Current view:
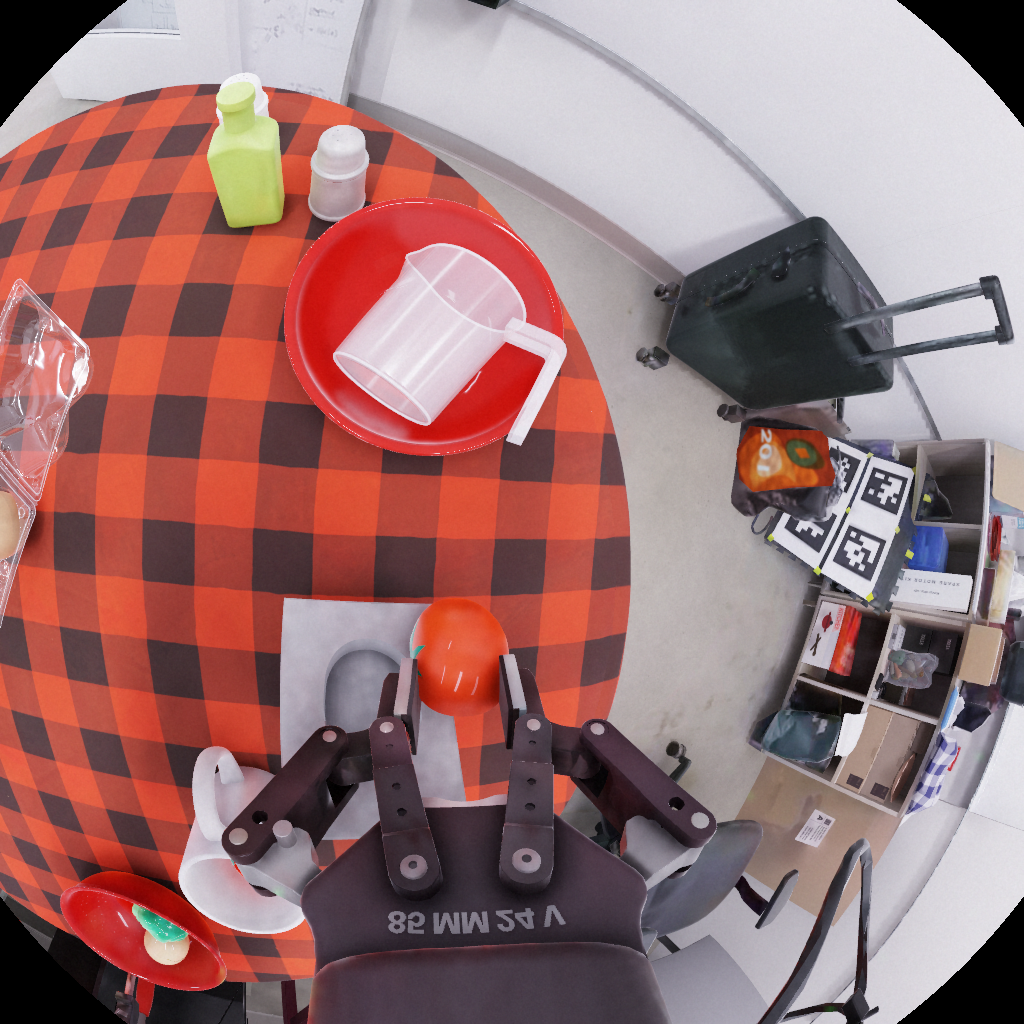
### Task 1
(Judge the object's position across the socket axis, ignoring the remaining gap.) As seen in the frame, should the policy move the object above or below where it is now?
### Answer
Below
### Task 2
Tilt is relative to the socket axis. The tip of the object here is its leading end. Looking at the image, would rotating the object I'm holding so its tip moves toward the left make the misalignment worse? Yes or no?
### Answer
No
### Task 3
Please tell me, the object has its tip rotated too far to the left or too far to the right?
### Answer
Too far to the right.
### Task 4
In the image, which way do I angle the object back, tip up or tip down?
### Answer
Tip up
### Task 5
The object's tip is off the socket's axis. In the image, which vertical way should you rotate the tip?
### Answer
Up
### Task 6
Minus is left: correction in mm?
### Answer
-35.3 mm
